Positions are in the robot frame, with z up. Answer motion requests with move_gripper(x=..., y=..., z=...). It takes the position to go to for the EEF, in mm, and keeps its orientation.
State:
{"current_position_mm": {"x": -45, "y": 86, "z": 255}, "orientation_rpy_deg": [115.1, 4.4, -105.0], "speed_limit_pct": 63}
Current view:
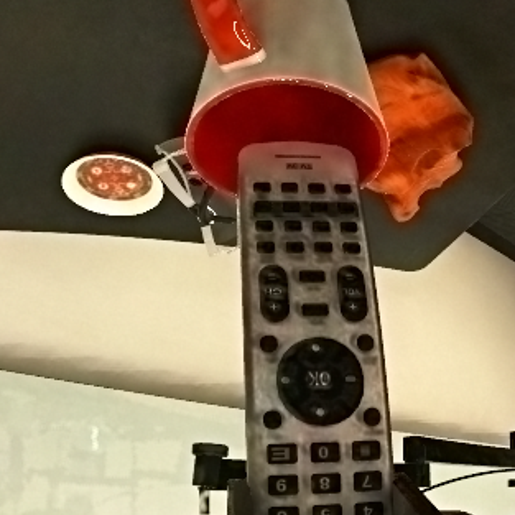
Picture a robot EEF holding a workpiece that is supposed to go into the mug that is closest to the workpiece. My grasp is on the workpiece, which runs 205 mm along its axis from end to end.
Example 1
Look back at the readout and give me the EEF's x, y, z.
{"x": -45, "y": 86, "z": 255}
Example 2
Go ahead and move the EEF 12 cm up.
move_gripper(x=-45, y=86, z=375)
